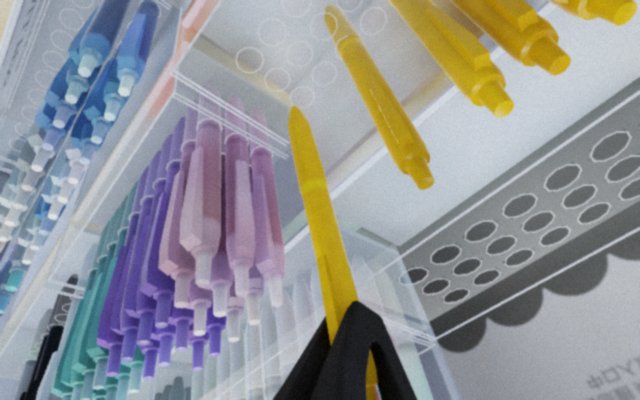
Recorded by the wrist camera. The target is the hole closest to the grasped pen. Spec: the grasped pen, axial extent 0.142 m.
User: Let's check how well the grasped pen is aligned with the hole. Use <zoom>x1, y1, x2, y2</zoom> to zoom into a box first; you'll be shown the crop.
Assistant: <zoom>240, 80, 340, 180</zoom>
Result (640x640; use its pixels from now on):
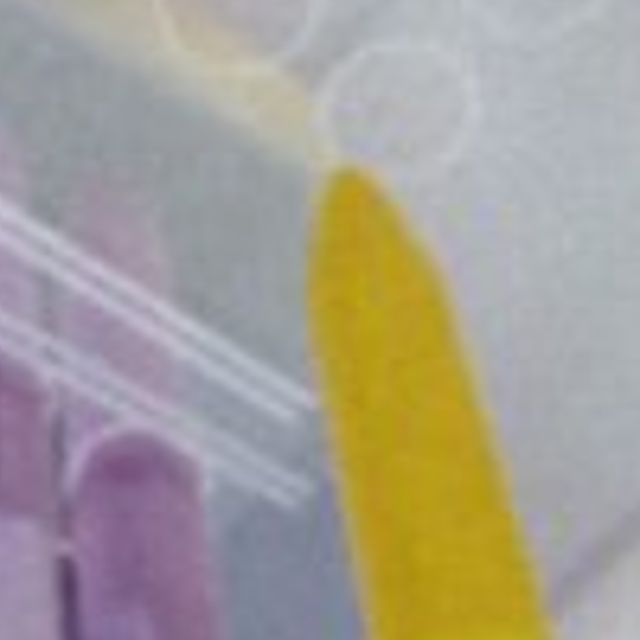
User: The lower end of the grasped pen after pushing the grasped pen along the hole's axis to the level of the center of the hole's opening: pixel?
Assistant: (339, 144)
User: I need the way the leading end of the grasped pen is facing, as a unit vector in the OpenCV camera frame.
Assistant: [-0.21, -0.82, 0.54]
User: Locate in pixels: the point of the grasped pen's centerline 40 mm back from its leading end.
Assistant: (443, 565)
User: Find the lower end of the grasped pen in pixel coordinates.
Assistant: (345, 174)
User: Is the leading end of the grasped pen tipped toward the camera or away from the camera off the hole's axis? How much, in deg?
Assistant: toward, 10°
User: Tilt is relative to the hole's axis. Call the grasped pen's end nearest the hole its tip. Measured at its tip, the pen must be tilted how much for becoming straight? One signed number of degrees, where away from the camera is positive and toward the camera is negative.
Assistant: +10°
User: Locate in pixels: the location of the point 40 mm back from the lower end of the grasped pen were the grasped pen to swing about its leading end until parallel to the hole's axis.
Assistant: (418, 497)
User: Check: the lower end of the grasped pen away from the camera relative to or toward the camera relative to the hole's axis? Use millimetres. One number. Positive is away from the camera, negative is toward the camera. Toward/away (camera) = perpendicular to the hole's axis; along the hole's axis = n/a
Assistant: 1.6
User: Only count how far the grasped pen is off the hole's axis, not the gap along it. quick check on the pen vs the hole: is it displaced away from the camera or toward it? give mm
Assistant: away from the camera, 1.6 mm
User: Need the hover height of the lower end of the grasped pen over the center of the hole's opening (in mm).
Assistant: 4.2 mm
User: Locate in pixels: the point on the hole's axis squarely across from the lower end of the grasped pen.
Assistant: (404, 141)
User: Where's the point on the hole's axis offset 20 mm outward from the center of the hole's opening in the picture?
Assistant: (434, 256)
